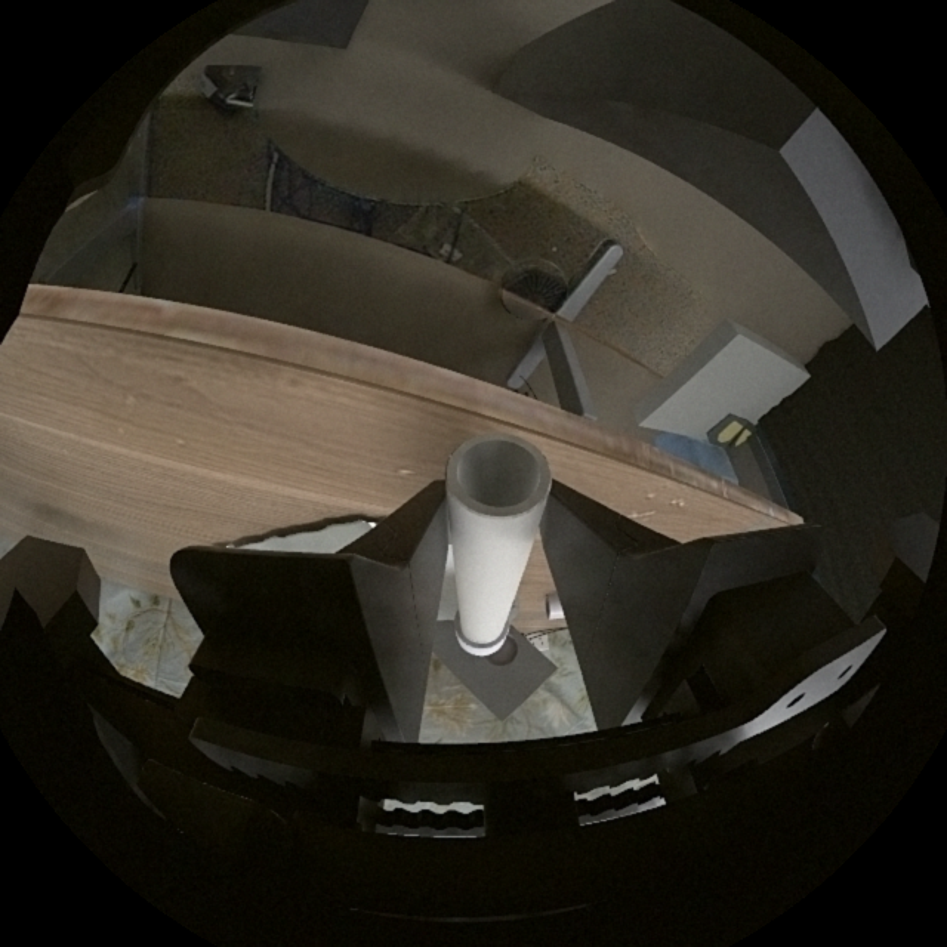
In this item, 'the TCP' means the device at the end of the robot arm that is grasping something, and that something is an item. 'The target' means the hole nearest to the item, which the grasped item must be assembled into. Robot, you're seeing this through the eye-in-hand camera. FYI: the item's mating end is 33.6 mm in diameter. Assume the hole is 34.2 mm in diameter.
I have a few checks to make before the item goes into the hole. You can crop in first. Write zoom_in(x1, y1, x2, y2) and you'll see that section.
zoom_in(400, 570, 550, 720)
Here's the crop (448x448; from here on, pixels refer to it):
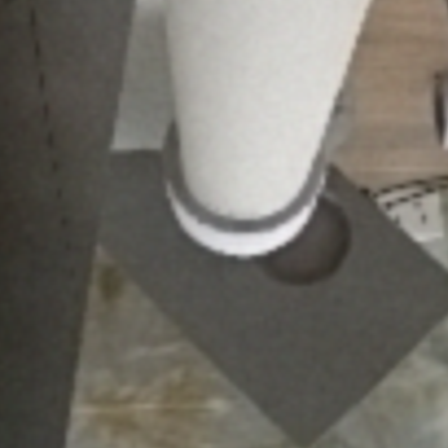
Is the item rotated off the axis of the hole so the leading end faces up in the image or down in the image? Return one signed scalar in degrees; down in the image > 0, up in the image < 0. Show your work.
Leading end at (243, 185)
50 mm back along its center line: (248, 130)
If it were straight, that would be at (220, 154)
The difference has a component of 24.0 px up in the image
At about 5.2 px/mm, that's 24.0 / 5.2 = 4.6 mm
Its back end leans asin(4.6 / 50) = 5° that way, so its leading end points down in the image
=> +5
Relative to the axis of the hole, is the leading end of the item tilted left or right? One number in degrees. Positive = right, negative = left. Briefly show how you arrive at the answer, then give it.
Leading end at (243, 185)
50 mm back along its center line: (248, 130)
If it were straight, that would be at (220, 154)
The difference has a component of 27.8 px right
At about 5.38 px/mm, that's 27.8 / 5.38 = 5.2 mm
Its back end leans asin(5.2 / 50) = 6° that way, so its leading end points left
=> -6
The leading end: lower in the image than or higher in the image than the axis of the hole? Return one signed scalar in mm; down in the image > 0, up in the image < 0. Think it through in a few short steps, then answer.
Leading end at (243, 185), hole at (299, 235)
Gap along the axis ≈ 121.7 mm
Pushed straight in, it lands at (273, 225)
Its miss has a component of 11.1 px up in the image
Scale that way ≈ 2.9 px/mm
Offset = 11.1 / 2.9 = 3.8 mm
=> -3.8
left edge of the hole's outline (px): (248, 237)
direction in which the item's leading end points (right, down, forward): [0.00, 0.59, 0.80]
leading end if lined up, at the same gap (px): (281, 200)
